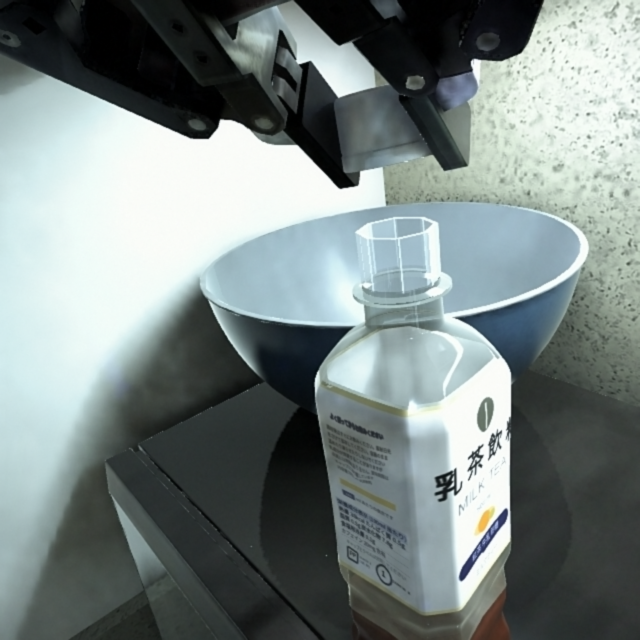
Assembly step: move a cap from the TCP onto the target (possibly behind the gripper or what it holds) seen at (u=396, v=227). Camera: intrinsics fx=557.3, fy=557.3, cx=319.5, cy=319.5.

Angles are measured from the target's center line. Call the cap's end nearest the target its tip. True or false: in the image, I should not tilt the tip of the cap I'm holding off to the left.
False
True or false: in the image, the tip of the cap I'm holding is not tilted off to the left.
True
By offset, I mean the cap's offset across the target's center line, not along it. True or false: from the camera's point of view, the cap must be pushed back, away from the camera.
False
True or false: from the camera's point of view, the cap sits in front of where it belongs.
False
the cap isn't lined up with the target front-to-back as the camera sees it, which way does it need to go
forward, toward the camera
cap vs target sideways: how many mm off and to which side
1 mm, right
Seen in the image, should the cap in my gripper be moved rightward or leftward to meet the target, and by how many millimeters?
Leftward, 1 mm
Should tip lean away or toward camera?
away
